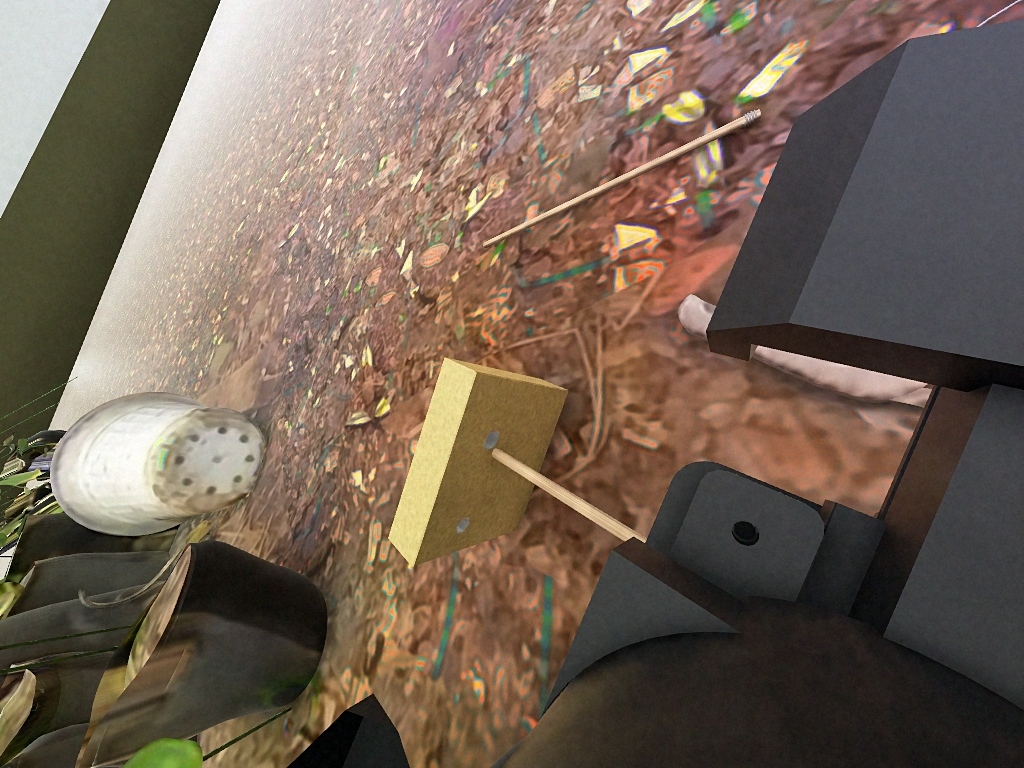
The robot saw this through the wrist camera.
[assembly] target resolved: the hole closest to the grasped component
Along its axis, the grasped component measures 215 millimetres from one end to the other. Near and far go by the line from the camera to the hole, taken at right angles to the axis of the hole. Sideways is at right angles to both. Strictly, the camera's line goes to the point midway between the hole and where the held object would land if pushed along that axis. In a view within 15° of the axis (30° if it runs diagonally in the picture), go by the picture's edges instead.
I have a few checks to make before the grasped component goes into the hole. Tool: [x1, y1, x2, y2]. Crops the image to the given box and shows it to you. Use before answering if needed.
[440, 380, 540, 480]
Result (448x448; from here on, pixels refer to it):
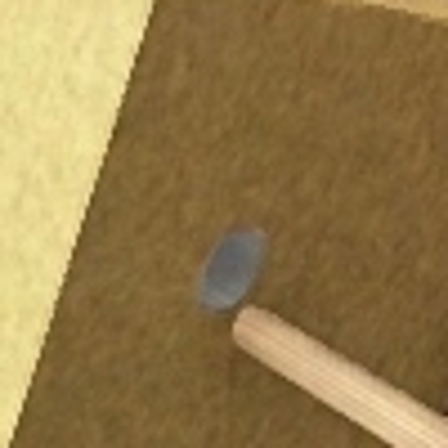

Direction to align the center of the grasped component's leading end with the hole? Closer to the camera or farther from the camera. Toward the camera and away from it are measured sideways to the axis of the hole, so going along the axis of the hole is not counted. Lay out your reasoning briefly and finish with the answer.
Leading end at (244, 323), hole at (231, 270)
Gap along the axis ≈ 3.8 mm
Pushed straight in, it lands at (222, 309)
Its miss has a component of 12.5 px farther from the camera
Scale that way ≈ 5.11 px/mm
Offset = 12.5 / 5.11 = 2.4 mm
Answer: closer

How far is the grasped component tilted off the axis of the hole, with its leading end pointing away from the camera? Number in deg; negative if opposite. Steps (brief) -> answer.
Leading end at (244, 323)
20 mm back along its center line: (373, 403)
If it were straight, that would be at (373, 405)
The difference has a component of 0.6 px closer to the camera
At about 4.7 px/mm, that's 0.6 / 4.7 = 0.1 mm
Its back end leans asin(0.1 / 20) = 0° that way
Answer: 0
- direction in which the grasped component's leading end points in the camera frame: [-0.72, -0.31, 0.62]
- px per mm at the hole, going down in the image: 8.7
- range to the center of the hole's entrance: 18.5 cm
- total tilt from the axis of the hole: 1 degree
